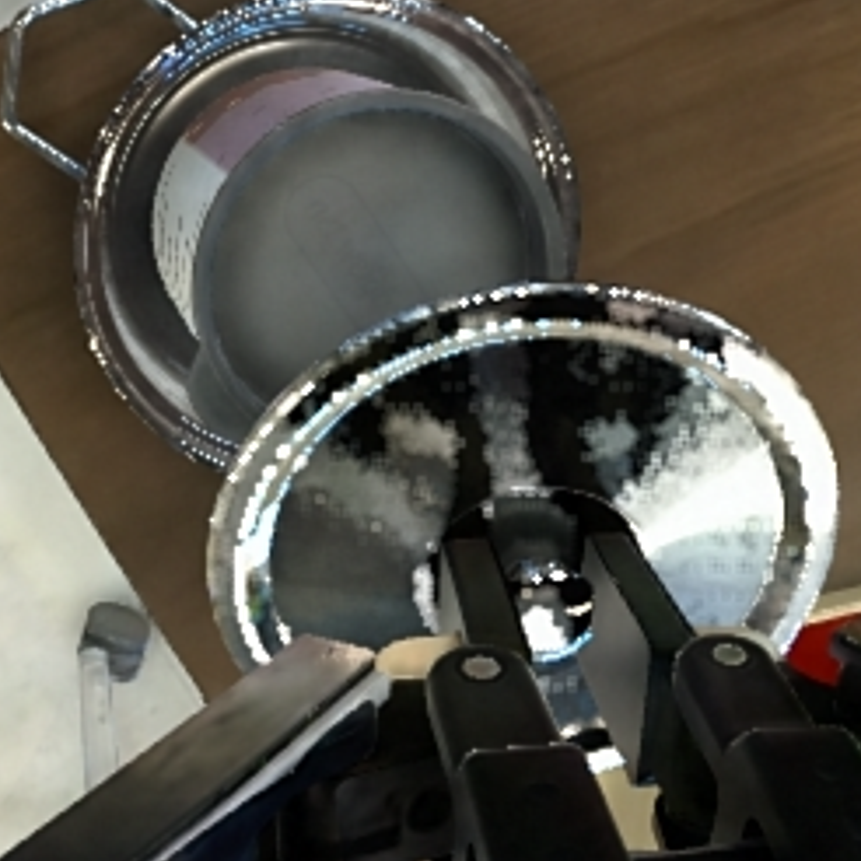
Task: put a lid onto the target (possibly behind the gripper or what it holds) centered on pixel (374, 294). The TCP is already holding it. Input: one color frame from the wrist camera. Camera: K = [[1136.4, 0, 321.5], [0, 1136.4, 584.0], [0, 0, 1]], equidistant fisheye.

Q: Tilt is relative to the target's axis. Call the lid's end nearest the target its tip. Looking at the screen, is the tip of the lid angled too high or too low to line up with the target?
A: Too high
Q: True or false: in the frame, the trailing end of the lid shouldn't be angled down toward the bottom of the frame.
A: True
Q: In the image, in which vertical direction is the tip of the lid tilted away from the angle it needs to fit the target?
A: Up
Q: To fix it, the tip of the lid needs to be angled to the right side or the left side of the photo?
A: It needs to be angled to the left side.
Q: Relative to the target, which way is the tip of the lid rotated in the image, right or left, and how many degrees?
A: Right, 14 degrees
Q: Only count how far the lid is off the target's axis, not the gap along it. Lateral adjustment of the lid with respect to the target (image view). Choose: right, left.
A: Left
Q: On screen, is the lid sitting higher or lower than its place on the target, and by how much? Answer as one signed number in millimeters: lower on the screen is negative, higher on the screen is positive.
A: -33.9 mm
